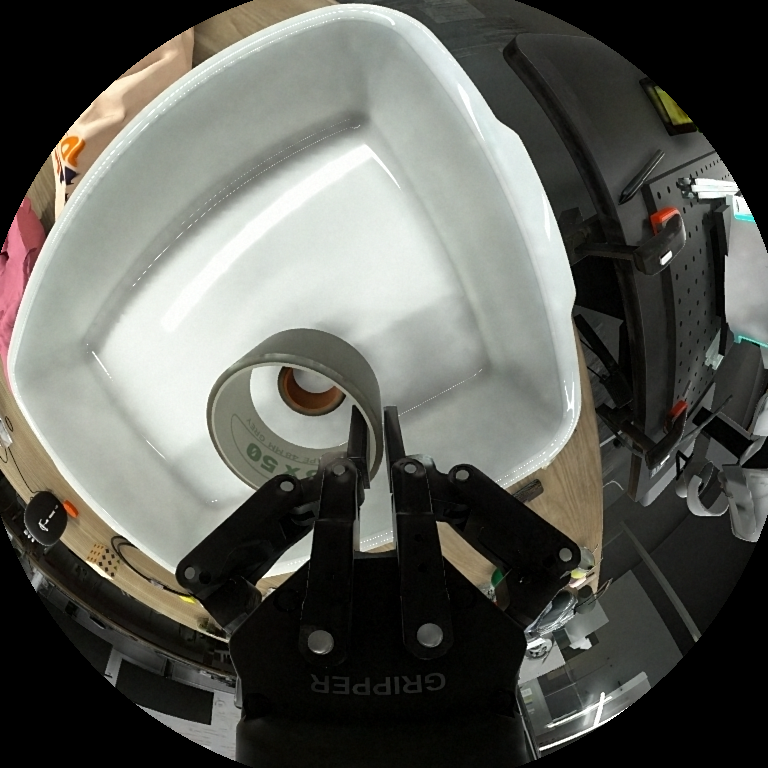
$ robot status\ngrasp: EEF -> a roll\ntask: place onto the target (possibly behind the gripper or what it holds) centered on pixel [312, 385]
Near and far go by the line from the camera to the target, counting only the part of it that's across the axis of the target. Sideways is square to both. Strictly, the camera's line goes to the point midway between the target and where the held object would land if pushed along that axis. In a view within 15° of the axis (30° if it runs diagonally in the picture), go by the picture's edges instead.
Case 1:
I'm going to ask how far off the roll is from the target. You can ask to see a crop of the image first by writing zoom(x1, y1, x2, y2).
zoom(160, 280, 410, 530)
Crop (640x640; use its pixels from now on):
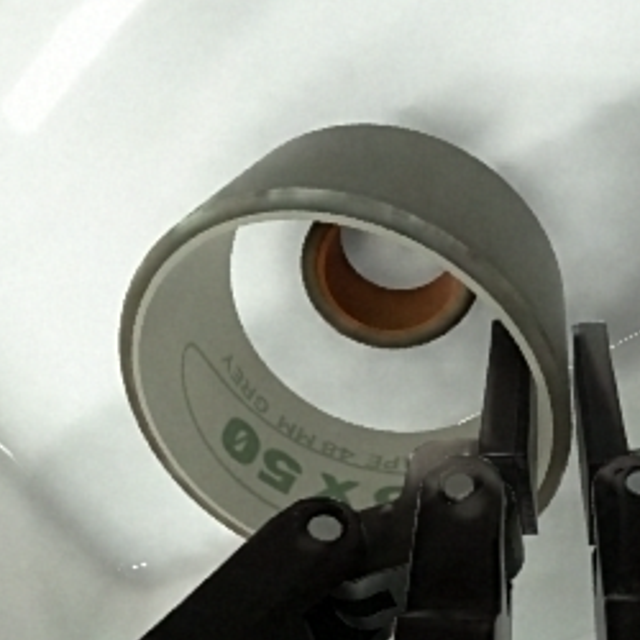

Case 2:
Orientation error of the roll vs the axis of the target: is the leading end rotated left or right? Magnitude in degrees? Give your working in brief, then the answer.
Leading end at [381, 302]
30 mm back along its center line: [352, 368]
If it were straight, that would be at [363, 371]
The difference has a component of 11.4 px left
At about 4.95 px/mm, that's 11.4 / 4.95 = 2.3 mm
Its back end leans asin(2.3 / 30) = 4° that way, so its leading end points right
=> right, 4°
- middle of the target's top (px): [389, 271]
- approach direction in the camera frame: [-0.11, -0.42, 0.90]
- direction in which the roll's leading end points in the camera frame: [-0.04, -0.40, 0.92]
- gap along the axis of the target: 16.1 mm
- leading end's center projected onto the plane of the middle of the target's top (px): [389, 272]
